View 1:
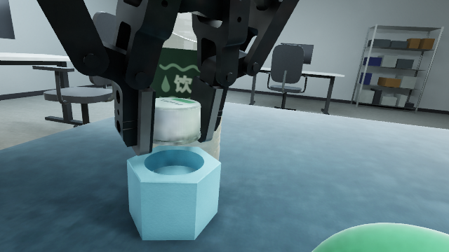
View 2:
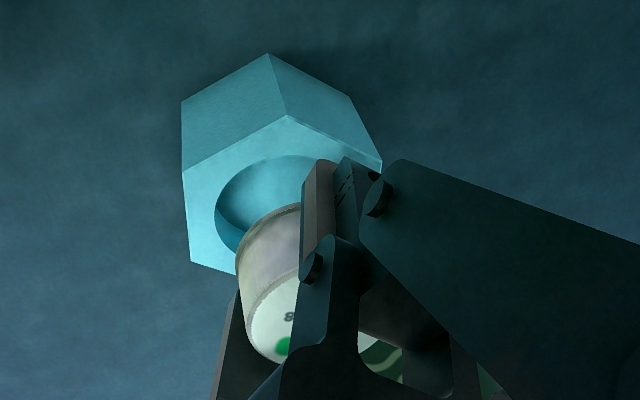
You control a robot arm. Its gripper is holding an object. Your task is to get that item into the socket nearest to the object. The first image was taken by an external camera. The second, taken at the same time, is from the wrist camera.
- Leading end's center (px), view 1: (172, 135)
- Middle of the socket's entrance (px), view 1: (175, 160)
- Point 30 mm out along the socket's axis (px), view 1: (175, 113)
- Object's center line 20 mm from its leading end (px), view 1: (172, 102)
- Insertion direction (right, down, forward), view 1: [-0.08, 0.96, 0.28]
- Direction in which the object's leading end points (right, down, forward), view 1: [-0.07, 0.96, 0.28]
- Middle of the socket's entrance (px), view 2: (284, 213)
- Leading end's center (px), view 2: (306, 256)
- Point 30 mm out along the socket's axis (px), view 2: (305, 299)
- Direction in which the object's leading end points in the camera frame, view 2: [-0.20, -0.59, 0.78]
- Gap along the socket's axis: 1.56 cm
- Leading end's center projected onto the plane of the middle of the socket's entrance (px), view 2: (295, 215)
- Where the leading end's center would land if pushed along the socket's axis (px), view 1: (172, 159)
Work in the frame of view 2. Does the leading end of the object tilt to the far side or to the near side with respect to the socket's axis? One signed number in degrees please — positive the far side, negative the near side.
0
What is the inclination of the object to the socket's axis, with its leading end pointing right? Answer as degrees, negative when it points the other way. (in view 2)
0
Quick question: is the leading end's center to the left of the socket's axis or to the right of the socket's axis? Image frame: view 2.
Right
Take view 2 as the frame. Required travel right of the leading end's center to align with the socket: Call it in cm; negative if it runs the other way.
-0.27
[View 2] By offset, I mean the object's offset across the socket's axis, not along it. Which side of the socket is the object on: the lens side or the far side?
the far side
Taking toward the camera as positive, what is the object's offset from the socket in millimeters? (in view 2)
-1.5 mm
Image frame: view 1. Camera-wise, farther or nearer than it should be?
Farther
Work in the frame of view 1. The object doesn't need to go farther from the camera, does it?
No, it doesn't.
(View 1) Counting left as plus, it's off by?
1.8 mm
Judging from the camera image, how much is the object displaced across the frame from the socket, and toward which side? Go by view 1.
1.8 mm toward the left
